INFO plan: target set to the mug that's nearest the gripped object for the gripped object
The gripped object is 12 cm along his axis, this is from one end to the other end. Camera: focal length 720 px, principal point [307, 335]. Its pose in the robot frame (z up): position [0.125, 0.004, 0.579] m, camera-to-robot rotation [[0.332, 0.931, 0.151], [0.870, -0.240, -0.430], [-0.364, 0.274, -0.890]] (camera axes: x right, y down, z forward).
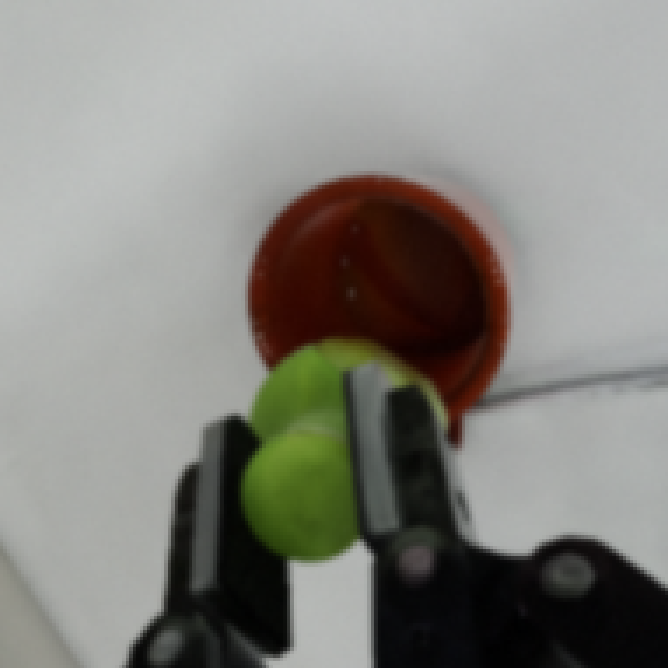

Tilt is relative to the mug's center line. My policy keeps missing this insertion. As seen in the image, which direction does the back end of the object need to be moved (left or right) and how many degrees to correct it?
Left, 9.0 degrees
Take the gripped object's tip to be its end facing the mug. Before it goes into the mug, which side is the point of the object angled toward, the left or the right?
It's angled toward the left.
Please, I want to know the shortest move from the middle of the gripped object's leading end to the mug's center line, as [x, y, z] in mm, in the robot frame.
[-21.7, -1.7, 0.0]
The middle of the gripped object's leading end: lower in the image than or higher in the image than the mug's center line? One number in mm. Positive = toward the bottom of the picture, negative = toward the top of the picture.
19.6
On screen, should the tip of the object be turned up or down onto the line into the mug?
up
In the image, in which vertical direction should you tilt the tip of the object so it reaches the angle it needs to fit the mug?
Up
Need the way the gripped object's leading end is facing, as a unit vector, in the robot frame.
[0.15, -0.22, -0.96]
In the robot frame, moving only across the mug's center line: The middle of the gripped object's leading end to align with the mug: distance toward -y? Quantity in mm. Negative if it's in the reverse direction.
1.7
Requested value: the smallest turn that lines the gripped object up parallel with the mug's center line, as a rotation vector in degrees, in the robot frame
[13, 9, 0]
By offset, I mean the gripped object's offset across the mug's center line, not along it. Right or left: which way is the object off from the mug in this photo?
It's off to the right.
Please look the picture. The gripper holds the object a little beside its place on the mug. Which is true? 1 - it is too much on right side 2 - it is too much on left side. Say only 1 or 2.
1
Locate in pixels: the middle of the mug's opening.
[368, 315]
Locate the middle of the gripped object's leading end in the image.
[381, 388]
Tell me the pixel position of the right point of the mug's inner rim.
[494, 327]
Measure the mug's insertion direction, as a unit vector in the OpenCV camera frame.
[0.36, -0.27, 0.89]
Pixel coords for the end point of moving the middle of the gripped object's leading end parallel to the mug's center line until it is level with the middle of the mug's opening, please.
[393, 373]
